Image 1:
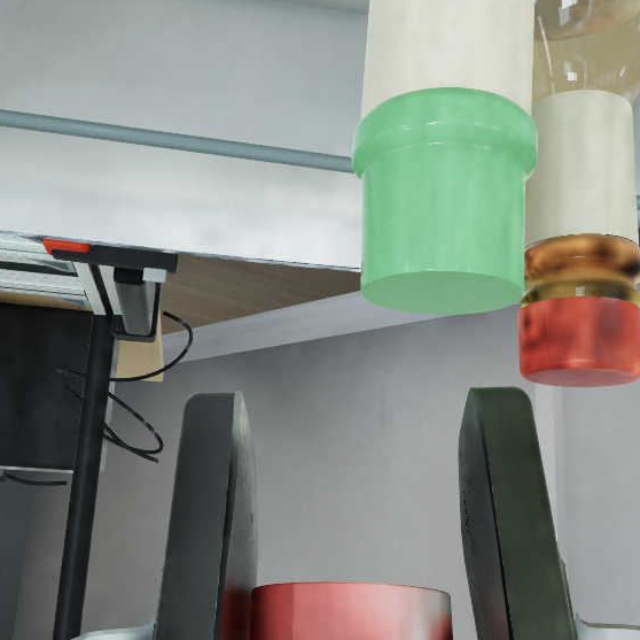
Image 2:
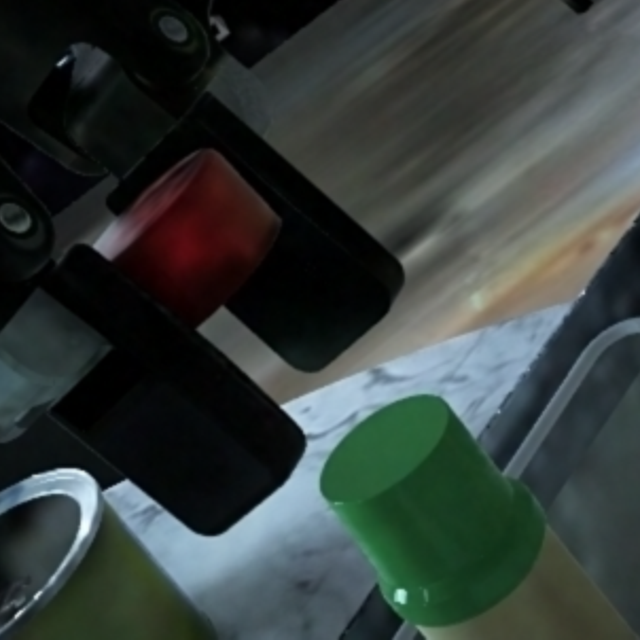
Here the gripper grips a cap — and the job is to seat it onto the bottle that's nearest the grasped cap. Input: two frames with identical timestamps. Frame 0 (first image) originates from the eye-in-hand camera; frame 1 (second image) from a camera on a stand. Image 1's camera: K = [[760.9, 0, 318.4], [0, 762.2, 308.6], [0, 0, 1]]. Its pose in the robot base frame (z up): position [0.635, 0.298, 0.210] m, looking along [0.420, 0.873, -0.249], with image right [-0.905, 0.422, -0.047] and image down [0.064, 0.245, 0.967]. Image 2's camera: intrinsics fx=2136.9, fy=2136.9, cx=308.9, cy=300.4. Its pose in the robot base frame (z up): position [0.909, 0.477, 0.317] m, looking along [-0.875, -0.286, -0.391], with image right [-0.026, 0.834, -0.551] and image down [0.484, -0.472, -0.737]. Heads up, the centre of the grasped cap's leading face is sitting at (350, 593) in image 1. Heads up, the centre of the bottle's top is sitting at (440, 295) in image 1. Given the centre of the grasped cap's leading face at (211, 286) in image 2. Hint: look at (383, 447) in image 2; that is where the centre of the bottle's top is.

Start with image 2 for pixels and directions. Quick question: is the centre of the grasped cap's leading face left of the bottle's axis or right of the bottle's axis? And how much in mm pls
left, 5.1 mm
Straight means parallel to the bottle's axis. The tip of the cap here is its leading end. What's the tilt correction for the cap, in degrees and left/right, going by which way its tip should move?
7.3° left
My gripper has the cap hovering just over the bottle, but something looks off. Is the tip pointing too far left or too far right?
Too far right.
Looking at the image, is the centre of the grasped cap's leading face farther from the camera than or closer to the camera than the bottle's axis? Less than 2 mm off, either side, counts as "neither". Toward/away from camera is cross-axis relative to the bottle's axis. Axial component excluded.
closer
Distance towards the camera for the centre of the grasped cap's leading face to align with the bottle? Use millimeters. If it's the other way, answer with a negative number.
-9.5
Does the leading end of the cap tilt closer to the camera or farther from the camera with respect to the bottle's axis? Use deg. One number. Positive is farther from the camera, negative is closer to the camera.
-8.7
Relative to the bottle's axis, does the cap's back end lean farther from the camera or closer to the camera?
farther
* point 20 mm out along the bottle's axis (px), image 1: (439, 449)
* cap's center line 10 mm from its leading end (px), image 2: (155, 231)
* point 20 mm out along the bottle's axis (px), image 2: (302, 340)
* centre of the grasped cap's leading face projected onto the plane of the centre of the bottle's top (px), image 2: (372, 497)
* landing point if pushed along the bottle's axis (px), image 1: (360, 298)
